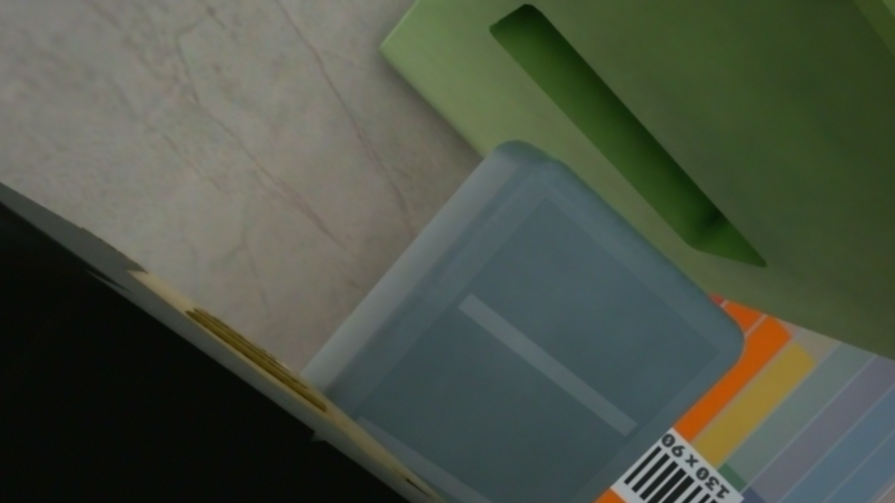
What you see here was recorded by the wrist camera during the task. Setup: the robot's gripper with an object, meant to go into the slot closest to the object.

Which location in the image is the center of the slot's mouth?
(624, 144)
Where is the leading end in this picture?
(635, 234)
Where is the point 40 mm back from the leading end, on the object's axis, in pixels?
(421, 463)
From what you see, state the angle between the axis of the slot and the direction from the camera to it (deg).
72.2 deg
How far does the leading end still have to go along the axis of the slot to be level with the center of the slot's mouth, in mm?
6.3 mm
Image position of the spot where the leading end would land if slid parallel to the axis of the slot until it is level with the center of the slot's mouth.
(672, 195)
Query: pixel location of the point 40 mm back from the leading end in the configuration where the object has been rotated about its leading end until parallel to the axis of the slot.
(411, 474)
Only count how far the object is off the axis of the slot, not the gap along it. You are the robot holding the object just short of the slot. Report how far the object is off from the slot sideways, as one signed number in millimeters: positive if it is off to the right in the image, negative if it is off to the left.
+8.2 mm
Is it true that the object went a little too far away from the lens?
Yes
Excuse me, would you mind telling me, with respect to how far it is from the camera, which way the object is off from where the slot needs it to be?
Too far from the camera
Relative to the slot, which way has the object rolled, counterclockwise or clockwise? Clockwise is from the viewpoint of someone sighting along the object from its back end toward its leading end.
Clockwise
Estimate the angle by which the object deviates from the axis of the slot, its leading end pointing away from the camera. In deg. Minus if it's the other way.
-8.8
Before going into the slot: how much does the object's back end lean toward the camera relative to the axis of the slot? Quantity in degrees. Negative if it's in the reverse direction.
-8.8
